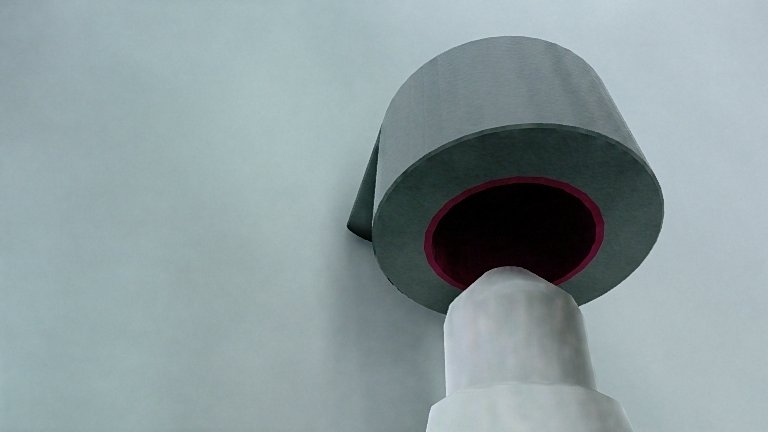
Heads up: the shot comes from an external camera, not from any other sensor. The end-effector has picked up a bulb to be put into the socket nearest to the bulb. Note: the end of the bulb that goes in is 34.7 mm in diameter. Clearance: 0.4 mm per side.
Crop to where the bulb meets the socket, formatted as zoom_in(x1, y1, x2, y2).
zoom_in(320, 12, 740, 432)
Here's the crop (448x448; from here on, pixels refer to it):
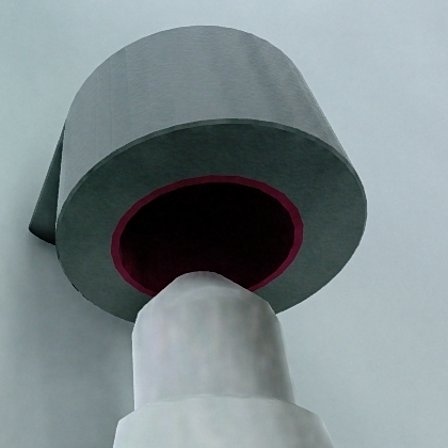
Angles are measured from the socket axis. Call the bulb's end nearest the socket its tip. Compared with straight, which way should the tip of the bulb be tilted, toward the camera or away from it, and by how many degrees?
Away from the camera, 11°
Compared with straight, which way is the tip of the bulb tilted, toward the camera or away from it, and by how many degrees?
Toward the camera, 11°
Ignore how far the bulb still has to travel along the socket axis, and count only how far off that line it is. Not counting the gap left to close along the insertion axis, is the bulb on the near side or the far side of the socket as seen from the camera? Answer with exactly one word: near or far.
near
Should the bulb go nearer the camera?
No
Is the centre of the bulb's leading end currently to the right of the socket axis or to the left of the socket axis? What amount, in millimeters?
Left, 2.3 mm
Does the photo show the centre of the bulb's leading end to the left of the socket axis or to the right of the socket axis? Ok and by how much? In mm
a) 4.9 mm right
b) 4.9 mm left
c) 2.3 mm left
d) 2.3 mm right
c
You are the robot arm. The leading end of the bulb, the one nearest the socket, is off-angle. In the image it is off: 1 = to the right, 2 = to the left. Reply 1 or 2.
1
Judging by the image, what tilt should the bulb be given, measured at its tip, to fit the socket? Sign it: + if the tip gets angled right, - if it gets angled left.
-3°
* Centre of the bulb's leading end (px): [198, 283]
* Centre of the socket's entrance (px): [204, 247]
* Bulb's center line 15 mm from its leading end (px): [208, 360]
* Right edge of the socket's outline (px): [295, 233]
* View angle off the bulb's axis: 63°
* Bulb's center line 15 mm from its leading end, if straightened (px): [210, 353]
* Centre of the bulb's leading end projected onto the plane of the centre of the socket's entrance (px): [191, 240]
